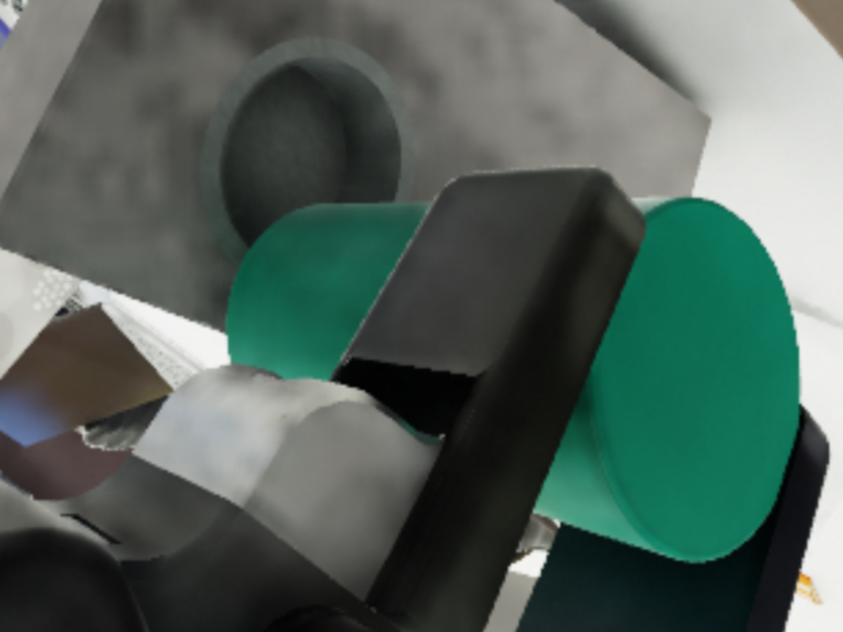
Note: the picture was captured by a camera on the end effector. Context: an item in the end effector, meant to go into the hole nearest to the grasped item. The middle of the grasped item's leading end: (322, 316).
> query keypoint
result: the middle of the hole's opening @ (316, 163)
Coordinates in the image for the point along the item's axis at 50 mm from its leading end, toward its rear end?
(617, 358)
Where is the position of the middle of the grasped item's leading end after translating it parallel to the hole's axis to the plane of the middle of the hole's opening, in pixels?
(285, 303)
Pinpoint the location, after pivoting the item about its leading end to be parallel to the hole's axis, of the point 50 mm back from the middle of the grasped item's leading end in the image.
(617, 423)
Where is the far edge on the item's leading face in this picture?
(407, 332)
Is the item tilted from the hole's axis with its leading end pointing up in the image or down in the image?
down
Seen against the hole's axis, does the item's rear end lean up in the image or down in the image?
up
